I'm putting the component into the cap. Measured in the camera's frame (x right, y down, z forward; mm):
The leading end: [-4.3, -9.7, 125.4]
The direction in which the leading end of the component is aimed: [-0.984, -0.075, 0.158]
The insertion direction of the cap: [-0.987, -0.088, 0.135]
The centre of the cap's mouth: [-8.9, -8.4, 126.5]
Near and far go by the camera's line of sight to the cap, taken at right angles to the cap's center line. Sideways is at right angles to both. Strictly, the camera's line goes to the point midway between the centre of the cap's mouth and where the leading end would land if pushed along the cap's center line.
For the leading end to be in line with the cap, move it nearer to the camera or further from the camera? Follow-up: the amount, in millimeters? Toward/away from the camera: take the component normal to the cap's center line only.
0 mm
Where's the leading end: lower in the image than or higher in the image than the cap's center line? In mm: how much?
Higher, 2 mm
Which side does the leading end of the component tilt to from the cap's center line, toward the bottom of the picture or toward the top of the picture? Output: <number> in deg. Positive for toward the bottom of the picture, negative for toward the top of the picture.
1
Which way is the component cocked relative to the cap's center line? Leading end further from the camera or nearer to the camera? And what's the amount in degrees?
Further, 1°
